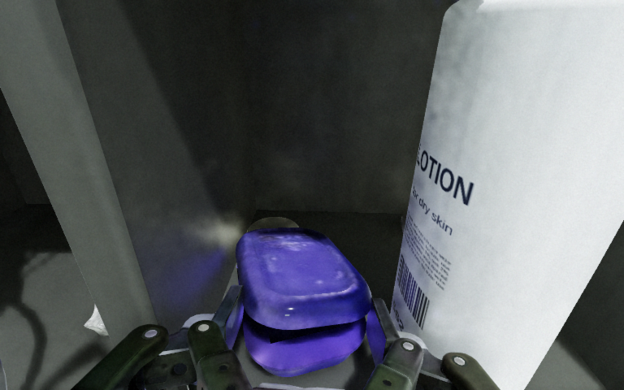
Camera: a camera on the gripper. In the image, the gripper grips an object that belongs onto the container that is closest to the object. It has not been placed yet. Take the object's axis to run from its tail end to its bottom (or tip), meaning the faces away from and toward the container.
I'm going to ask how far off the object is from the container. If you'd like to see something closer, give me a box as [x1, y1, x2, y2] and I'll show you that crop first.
[230, 150, 470, 390]
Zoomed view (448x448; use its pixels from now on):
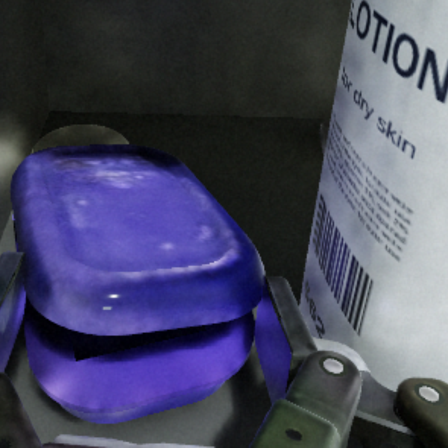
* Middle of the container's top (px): [121, 256]
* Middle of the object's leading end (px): [122, 225]
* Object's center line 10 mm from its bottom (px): [124, 199]
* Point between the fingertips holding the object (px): [142, 278]
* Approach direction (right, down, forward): [-0.01, 0.88, 0.47]
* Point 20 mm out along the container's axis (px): [120, 213]
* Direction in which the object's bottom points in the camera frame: [-0.09, 0.96, 0.25]
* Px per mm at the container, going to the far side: 2.0
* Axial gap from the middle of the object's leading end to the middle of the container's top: 15 mm
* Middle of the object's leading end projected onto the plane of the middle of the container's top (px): [122, 257]
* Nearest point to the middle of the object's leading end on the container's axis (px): [120, 224]
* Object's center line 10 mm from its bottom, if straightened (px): [122, 202]
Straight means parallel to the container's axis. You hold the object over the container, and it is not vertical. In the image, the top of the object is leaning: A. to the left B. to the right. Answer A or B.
B
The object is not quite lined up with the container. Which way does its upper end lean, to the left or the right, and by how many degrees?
To the right, 5°
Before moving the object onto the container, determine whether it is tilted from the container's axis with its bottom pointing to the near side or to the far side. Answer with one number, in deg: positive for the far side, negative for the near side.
-13
